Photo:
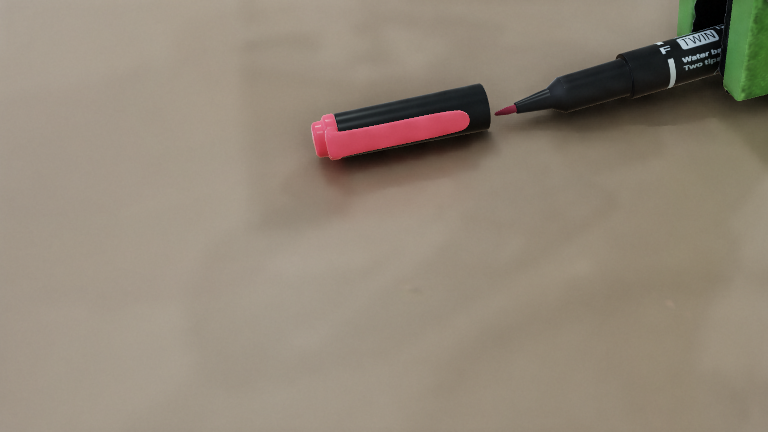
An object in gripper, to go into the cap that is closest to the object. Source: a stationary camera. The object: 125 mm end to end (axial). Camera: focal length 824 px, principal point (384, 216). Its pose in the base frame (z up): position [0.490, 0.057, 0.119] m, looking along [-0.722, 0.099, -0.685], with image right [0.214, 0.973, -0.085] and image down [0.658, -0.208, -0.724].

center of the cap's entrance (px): (483, 106)
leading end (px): (494, 114)
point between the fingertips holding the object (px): (747, 54)
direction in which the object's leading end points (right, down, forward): [-0.96, 0.28, -0.03]
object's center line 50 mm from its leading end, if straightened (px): (696, 73)
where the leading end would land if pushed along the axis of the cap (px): (484, 116)
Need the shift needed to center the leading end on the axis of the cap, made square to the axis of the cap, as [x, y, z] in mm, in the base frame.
[-0.4, 0.0, 2.6]
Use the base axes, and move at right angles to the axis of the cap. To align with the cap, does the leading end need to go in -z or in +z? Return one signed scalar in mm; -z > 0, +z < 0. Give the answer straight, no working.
-3
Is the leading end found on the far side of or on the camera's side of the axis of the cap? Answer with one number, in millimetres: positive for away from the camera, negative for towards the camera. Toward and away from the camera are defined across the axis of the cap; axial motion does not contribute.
1
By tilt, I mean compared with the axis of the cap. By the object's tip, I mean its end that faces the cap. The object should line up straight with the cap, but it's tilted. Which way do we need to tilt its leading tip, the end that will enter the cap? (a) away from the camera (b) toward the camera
b
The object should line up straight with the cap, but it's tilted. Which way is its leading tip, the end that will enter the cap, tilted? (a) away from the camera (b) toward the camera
a
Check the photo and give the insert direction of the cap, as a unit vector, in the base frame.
[0.00, -1.00, 0.00]
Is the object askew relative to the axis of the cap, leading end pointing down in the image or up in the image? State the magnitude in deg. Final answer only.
down, 4.7 deg
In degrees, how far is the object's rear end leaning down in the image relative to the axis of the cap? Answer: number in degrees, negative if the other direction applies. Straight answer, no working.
-4.7
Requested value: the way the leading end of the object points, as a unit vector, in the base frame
[0.00, -0.99, -0.10]
